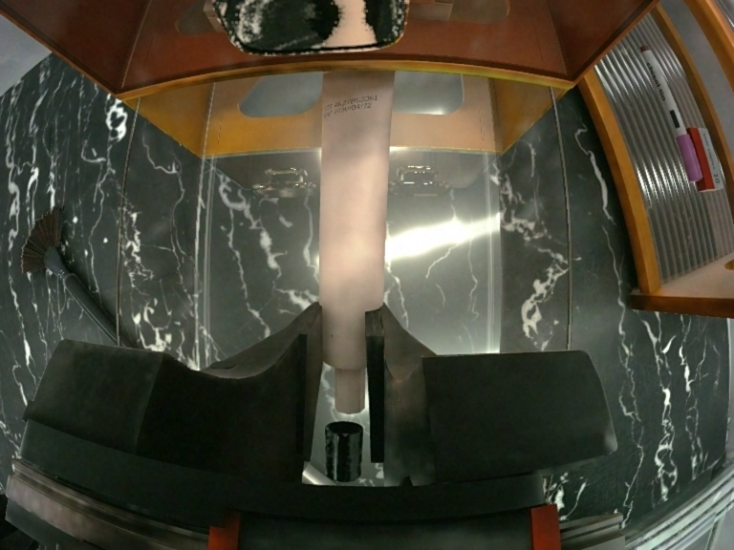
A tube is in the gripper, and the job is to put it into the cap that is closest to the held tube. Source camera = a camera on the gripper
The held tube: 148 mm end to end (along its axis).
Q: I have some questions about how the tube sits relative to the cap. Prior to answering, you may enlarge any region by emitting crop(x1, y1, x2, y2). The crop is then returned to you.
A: crop(310, 330, 450, 470)
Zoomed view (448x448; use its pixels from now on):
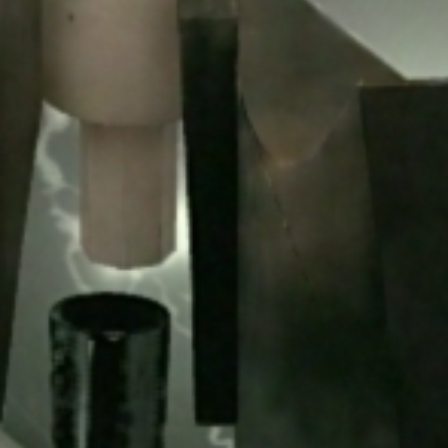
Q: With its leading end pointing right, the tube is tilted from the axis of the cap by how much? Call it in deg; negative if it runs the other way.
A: 1
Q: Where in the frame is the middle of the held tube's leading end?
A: (127, 248)
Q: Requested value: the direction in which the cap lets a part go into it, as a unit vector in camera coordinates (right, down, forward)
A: [-0.03, 1.00, -0.04]
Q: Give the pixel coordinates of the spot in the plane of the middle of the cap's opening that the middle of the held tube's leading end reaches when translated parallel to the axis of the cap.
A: (126, 318)
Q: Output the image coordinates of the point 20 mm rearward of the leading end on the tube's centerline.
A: (129, 114)
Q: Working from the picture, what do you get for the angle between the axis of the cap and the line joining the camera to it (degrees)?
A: 68
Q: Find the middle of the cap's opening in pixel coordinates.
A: (110, 312)
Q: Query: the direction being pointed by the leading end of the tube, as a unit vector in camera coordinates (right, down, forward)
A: [-0.02, 0.99, 0.11]
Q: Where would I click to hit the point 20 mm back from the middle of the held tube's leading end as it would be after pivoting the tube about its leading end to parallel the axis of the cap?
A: (131, 107)
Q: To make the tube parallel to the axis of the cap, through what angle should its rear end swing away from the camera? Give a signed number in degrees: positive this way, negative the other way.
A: 9
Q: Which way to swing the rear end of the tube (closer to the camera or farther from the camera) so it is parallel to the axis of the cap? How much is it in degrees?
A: 9° farther
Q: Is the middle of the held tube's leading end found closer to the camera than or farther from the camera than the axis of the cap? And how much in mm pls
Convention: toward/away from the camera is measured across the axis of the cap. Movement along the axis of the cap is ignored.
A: 2.0 mm closer
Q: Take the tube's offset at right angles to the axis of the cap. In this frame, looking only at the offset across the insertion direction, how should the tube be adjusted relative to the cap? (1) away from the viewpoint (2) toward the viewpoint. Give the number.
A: 1
